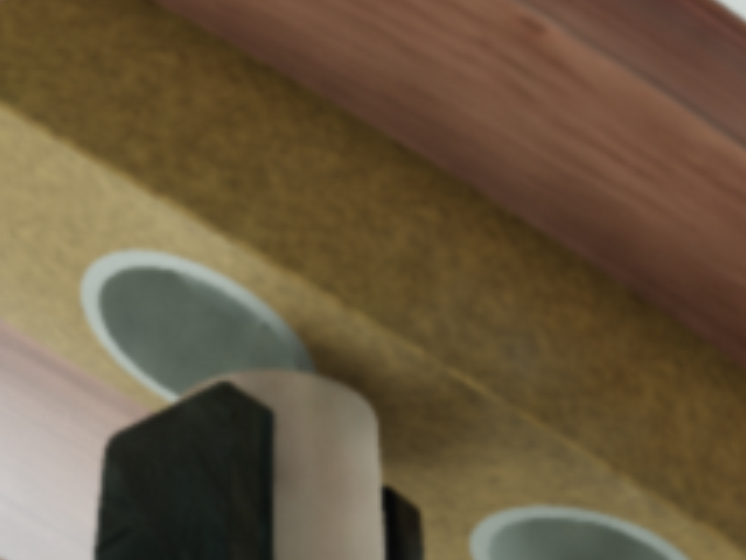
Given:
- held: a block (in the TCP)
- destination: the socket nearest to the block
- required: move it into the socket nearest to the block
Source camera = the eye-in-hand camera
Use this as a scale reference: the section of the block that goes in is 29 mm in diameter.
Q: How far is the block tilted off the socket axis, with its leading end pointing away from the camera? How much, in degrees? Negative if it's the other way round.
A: 8
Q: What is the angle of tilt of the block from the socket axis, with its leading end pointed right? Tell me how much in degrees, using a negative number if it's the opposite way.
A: -23
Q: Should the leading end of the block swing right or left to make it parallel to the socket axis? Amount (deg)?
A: 23° right
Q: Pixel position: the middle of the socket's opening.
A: (195, 347)
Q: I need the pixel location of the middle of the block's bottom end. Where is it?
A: (270, 428)
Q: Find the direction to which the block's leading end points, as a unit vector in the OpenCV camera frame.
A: [0.02, -0.78, 0.63]
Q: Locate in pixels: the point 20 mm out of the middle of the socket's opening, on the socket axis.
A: (127, 459)
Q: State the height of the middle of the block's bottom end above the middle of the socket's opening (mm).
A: 6.6
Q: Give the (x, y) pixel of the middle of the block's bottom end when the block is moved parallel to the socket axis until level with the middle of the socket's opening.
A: (289, 391)
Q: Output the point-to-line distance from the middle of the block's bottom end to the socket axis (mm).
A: 14.6
